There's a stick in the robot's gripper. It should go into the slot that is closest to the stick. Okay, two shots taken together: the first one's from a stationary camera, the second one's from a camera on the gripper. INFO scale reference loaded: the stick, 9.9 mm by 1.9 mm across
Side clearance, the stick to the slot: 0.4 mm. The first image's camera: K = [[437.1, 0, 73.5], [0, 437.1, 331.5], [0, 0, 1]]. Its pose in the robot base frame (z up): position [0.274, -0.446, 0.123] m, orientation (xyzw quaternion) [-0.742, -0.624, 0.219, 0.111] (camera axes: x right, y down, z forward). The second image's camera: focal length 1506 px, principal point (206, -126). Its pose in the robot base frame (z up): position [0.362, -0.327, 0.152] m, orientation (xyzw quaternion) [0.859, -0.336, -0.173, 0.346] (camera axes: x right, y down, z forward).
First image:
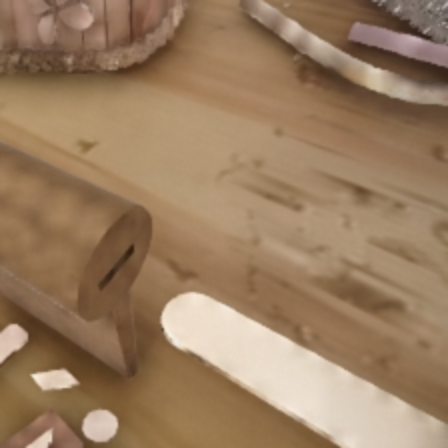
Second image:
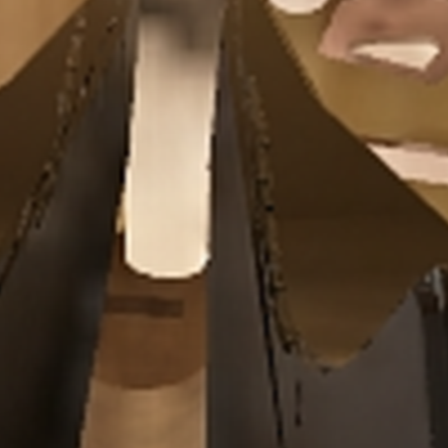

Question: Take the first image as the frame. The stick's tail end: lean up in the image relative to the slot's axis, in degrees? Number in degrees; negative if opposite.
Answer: -0.7
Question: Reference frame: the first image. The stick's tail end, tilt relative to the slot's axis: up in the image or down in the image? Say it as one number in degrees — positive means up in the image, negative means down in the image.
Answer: -0.7
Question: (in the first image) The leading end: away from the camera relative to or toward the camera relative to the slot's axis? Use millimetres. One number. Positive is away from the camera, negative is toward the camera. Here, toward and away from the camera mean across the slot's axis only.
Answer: -3.1
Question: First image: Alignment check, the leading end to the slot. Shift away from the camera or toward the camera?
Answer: away
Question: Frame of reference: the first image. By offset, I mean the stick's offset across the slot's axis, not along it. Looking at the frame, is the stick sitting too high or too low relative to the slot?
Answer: Too low
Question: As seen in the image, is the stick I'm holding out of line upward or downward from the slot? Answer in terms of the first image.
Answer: downward
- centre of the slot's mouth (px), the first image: (116, 267)
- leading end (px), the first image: (166, 306)
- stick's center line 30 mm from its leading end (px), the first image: (349, 411)
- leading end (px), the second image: (165, 271)
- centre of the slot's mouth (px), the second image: (142, 305)
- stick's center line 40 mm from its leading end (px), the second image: (175, 71)
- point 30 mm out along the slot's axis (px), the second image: (143, 176)
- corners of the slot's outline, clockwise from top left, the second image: (102, 293), (184, 299), (182, 318), (100, 312)
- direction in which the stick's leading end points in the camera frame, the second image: [-0.05, 0.70, 0.71]
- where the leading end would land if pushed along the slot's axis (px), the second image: (163, 322)
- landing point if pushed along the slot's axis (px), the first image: (106, 272)
